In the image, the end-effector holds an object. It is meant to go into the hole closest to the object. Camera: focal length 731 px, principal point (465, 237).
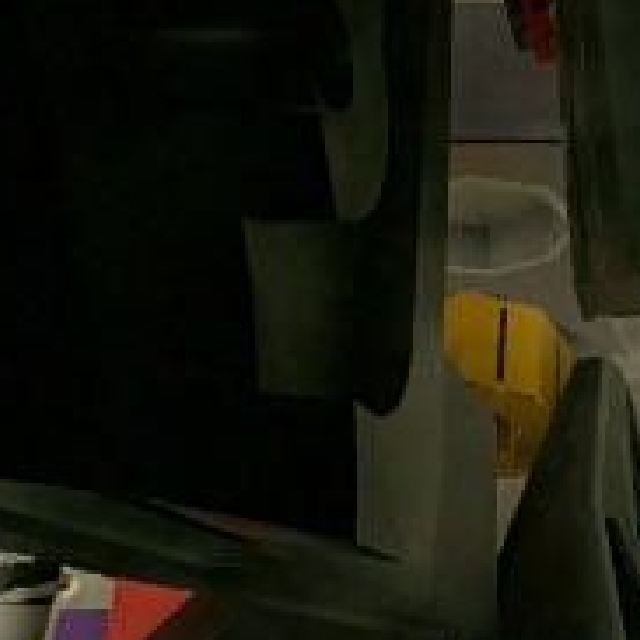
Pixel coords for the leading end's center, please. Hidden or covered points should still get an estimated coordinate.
(479, 348)
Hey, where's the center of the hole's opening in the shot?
(480, 231)
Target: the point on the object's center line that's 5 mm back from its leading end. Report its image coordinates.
(477, 371)
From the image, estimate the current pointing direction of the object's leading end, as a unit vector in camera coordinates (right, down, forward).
[0.09, -0.71, 0.69]
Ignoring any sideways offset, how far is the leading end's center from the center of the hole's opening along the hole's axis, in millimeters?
24 mm
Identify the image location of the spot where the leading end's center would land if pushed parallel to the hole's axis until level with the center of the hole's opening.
(479, 230)
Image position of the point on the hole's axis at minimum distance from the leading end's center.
(480, 348)
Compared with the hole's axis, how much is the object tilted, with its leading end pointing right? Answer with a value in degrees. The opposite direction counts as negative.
4.6
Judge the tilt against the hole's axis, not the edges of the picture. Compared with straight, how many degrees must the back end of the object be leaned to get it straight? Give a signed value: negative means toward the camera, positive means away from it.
+15.3°
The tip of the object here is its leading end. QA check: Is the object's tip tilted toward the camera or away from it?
The tip is tilted 15.3° away from the camera.
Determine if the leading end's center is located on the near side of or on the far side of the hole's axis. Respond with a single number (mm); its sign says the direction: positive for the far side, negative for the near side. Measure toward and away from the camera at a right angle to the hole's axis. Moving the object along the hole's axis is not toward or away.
0
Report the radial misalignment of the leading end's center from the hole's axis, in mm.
0
